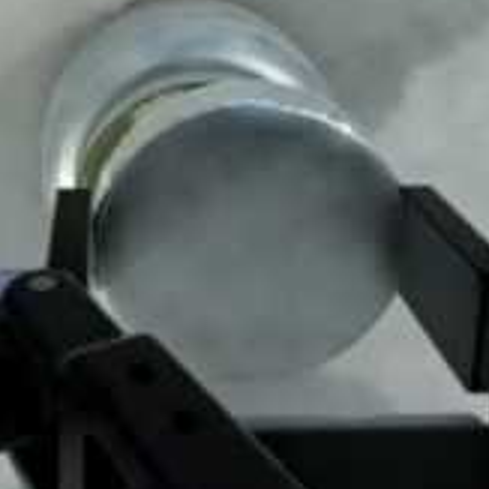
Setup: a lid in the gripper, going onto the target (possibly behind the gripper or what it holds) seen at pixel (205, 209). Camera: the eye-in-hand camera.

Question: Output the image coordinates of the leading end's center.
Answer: x=242, y=220

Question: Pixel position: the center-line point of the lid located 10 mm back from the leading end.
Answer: x=249, y=245

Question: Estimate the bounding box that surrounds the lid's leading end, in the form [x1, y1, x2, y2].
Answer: [92, 78, 390, 347]

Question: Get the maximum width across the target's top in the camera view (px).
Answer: 261

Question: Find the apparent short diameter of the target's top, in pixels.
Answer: 242

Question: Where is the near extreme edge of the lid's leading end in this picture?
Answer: x=200, y=85

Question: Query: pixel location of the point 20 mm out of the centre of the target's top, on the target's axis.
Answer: x=216, y=249

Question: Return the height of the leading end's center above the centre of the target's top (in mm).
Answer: 9.7

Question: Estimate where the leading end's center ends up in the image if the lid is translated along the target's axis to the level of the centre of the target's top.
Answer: x=235, y=202

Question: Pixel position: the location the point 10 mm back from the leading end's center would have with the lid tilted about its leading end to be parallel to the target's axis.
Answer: x=249, y=240

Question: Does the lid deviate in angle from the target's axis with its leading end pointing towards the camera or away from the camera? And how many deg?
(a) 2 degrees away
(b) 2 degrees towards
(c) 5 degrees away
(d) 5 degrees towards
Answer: d

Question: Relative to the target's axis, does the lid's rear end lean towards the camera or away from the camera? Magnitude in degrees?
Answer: 5 degrees away
